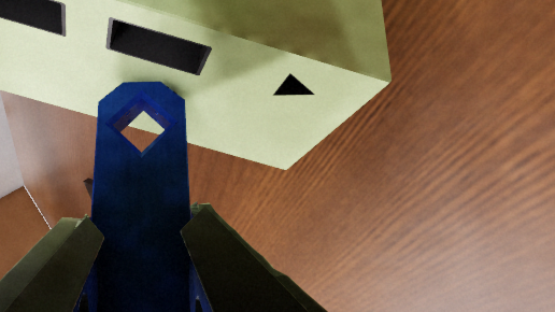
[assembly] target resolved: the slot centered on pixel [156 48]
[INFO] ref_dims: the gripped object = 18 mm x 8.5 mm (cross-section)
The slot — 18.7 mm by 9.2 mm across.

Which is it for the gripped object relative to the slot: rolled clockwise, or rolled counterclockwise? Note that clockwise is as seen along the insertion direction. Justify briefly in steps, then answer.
Across its leading end, its midline runs from (117, 90) to (168, 89)
Matched to the slot, that would run from (117, 88) to (168, 91)
So it's rolled about 10° counterclockwise
Answer: Counterclockwise

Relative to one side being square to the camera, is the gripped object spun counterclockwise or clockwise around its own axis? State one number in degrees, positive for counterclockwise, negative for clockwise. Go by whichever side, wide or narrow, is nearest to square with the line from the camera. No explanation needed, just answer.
+3

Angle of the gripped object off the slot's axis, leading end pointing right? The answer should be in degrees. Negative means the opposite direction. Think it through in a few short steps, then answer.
Leading end at (142, 90)
30 mm back along its center line: (141, 233)
If it were straight, that would be at (102, 225)
The difference has a component of 40.9 px right
At about 5.46 px/mm, that's 40.9 / 5.46 = 7.5 mm
Its rear end leans asin(7.5 / 30) = 14° that way, so its leading end points left
Answer: -14

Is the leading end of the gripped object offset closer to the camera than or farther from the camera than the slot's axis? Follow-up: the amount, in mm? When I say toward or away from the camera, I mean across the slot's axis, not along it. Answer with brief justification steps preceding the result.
Leading end at (142, 90), slot at (156, 48)
Gap along the axis ≈ 2.2 mm
Pushed straight in, it lands at (145, 82)
Its miss has a component of 35.9 px farther from the camera
Scale that way ≈ 2.76 px/mm
Offset = 35.9 / 2.76 = 13.0 mm
Answer: Farther, 13.0 mm

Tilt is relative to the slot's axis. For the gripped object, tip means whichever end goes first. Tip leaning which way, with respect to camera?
Toward the camera.

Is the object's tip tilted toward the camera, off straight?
Yes.
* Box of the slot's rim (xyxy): [109, 19, 207, 73]
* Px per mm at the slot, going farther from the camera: 3.1
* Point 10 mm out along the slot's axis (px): (144, 88)
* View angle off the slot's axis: 52°
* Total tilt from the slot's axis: 15°
